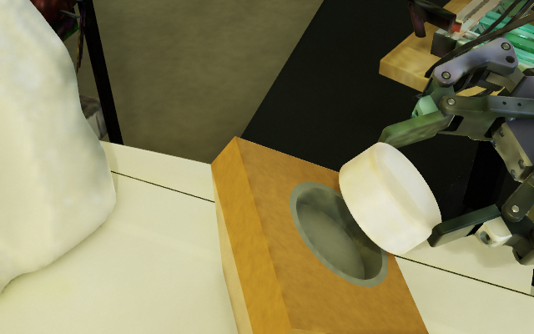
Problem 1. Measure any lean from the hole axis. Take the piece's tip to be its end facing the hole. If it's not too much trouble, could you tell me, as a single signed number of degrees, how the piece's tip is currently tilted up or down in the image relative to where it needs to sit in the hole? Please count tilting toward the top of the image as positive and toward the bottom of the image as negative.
+7.4°

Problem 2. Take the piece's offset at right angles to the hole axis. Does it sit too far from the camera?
Yes.

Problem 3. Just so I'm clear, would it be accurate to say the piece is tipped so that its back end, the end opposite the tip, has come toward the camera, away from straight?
No

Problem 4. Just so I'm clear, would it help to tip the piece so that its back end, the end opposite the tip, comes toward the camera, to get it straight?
Yes

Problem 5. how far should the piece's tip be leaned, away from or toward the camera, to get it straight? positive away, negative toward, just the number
+3.3°
